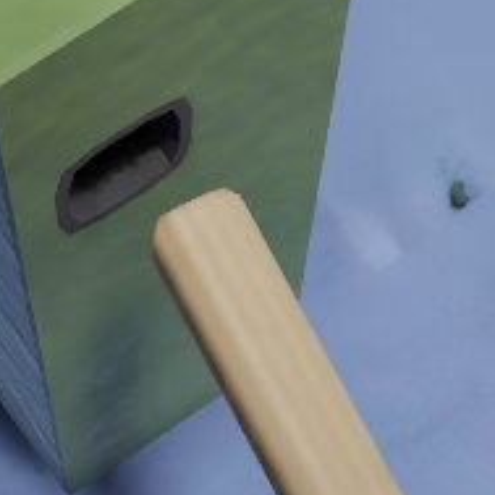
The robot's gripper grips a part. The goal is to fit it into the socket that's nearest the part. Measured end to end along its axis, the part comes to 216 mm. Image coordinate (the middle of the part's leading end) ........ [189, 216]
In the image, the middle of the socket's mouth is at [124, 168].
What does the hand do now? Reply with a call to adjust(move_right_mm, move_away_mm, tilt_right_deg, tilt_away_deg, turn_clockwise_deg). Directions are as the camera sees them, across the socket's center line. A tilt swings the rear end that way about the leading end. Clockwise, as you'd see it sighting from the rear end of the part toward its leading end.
adjust(-1.4, 3.1, 9, -2, 0)
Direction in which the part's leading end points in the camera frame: [-0.44, -0.88, 0.19]
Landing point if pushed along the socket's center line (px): [130, 139]
